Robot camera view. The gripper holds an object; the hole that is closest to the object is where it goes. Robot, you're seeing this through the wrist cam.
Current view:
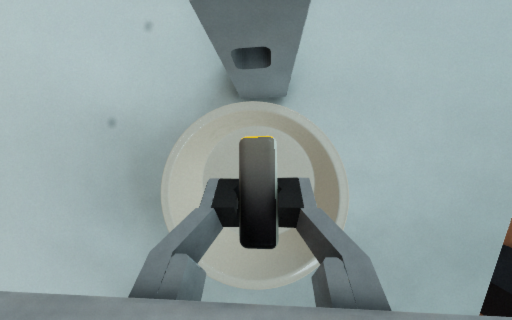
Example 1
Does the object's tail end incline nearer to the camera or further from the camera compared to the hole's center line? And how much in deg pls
5.7 deg nearer
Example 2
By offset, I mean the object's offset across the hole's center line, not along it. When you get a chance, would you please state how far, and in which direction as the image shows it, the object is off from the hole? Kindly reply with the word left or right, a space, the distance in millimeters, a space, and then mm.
right 2.5 mm
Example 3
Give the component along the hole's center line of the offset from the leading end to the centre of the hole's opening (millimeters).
39.8
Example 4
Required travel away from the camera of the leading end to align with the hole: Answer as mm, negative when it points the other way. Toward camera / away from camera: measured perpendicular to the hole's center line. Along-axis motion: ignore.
+0.9
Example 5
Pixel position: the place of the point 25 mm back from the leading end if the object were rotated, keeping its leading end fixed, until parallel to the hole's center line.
(259, 187)
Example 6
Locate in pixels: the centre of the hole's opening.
(251, 59)
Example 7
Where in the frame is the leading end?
(258, 138)
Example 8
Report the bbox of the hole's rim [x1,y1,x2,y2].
[230, 46, 271, 69]
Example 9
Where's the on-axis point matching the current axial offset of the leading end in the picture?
(253, 138)
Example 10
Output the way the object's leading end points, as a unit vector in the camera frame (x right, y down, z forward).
[-0.01, -1.00, 0.07]
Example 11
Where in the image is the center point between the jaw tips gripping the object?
(259, 183)
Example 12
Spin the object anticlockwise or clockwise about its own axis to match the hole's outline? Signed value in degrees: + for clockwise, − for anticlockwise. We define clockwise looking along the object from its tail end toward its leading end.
-0.2
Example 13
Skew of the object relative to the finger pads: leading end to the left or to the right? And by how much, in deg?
0.1 deg right
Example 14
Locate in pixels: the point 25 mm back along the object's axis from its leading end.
(258, 187)
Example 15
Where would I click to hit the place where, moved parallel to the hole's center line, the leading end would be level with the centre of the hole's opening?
(256, 58)
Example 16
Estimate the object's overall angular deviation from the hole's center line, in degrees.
5.7
